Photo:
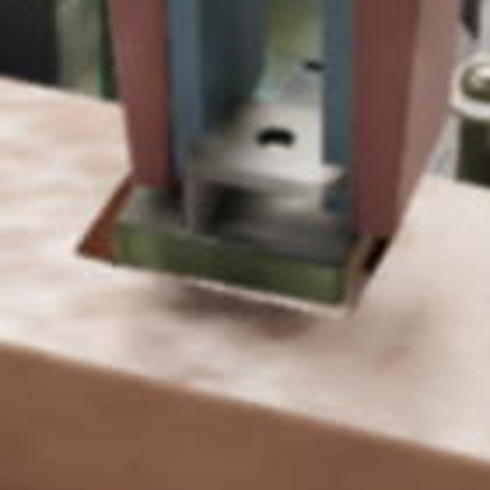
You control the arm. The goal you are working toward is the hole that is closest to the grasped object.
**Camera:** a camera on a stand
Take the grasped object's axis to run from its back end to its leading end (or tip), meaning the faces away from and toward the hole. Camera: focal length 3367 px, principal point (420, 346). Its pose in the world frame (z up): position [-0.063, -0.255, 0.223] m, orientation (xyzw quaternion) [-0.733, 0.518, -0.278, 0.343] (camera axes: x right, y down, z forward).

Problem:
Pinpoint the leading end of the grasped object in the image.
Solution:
(246, 249)
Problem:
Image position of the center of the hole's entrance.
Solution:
(240, 235)
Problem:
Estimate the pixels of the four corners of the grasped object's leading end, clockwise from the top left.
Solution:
(154, 192), (377, 235), (341, 308), (112, 263)
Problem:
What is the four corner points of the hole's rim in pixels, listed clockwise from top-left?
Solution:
(140, 155), (406, 216), (346, 320), (70, 254)
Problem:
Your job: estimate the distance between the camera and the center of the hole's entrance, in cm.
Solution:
34.1 cm
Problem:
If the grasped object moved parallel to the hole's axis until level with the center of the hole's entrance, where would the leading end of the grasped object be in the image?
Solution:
(245, 286)
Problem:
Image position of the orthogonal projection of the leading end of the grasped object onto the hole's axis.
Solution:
(241, 198)
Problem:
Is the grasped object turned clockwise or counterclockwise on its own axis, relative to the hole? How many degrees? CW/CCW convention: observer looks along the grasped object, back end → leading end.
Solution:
counterclockwise, 3 degrees
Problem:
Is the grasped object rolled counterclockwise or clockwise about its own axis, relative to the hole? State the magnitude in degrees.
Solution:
counterclockwise, 3 degrees
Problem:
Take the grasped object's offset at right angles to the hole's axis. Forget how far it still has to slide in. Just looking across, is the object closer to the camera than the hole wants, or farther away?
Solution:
closer
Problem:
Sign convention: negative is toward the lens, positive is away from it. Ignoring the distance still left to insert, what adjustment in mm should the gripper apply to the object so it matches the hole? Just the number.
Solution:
8.6
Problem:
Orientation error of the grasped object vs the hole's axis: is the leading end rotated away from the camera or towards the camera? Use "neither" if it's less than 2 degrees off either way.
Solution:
neither
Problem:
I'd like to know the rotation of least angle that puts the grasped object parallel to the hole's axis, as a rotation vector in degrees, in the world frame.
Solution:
[1, 0, 0]
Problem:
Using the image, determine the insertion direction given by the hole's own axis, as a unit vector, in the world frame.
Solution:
[0.00, 0.00, -1.00]
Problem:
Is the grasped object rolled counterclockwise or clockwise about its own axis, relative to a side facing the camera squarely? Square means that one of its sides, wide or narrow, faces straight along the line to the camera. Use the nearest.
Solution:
clockwise
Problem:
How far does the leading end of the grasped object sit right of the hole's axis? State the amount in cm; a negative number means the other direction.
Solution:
0.06
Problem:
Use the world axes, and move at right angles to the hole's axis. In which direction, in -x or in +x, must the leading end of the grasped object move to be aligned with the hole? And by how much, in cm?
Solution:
+x, 0.80 cm
